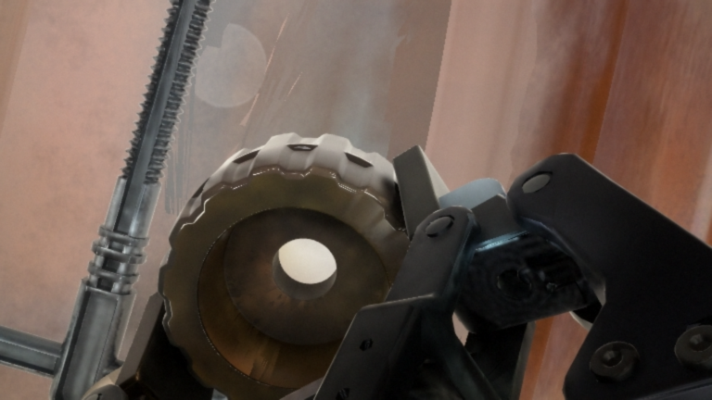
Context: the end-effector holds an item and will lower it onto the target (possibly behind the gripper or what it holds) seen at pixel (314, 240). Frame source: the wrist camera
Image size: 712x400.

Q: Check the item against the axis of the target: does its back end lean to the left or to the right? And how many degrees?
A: 1 degree left

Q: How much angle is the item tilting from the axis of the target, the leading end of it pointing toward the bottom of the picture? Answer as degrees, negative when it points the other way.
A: -7

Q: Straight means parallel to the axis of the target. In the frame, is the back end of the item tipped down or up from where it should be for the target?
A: down

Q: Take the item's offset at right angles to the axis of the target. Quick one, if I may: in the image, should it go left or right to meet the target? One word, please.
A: right

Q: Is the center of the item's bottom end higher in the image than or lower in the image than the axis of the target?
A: Lower

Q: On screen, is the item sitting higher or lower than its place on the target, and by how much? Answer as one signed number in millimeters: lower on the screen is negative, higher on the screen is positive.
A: -2.3 mm

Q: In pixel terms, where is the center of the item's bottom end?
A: (309, 253)

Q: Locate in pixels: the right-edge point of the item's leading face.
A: (433, 255)

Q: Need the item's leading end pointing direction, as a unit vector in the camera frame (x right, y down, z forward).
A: [0.05, -0.25, 0.97]

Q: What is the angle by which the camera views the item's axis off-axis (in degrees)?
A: 19

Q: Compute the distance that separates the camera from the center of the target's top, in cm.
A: 19.5 cm

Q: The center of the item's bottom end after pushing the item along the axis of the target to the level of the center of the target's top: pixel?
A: (311, 249)
